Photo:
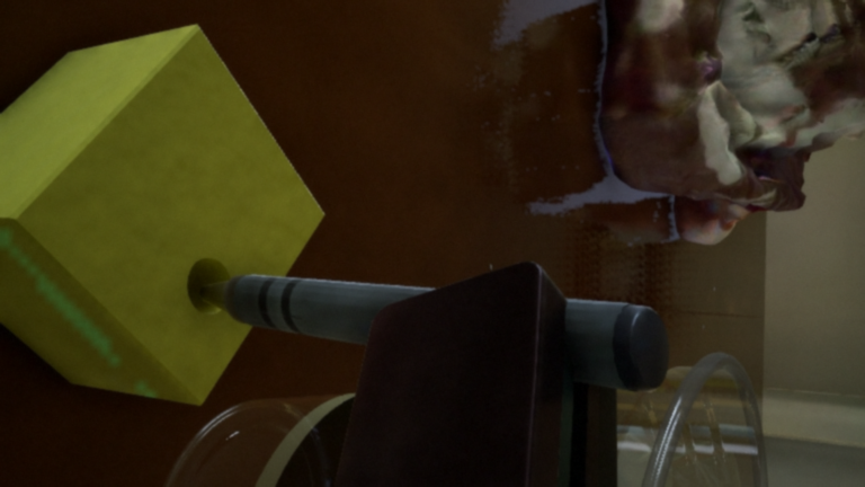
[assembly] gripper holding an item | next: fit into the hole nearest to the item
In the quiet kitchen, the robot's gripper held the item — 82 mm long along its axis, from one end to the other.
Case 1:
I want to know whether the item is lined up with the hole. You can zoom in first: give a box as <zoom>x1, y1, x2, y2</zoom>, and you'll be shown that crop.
<zoom>110, 237, 360, 487</zoom>
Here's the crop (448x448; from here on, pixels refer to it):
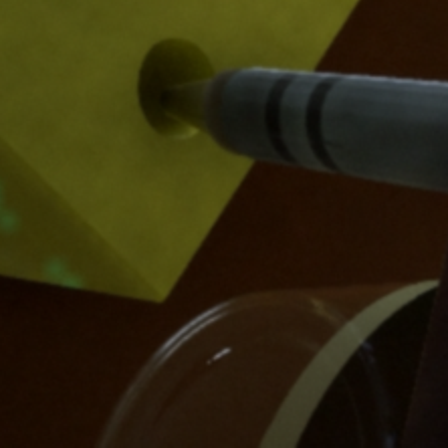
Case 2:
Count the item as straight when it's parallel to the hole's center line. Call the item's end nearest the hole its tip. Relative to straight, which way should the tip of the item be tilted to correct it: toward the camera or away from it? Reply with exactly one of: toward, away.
toward
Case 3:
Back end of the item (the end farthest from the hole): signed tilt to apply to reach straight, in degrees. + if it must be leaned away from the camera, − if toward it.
11.5°
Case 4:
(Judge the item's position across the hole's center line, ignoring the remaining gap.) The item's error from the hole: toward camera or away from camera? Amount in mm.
Toward camera, 2.1 mm.
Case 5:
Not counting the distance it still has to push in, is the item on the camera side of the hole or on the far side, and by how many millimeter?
On the camera side, 2.1 mm.
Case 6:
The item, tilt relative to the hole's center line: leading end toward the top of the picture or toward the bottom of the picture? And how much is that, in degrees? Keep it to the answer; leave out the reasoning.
Up, 1.4 deg
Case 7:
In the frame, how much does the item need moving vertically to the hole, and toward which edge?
1.3 mm, toward the top edge
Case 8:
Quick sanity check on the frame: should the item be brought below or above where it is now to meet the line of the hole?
Above
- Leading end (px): (170, 101)
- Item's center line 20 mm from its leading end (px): (294, 114)
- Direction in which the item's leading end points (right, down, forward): [-0.71, -0.01, 0.70]
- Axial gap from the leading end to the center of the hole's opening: 1.5 mm
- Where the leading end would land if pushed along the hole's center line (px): (159, 100)
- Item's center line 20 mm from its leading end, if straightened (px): (331, 110)
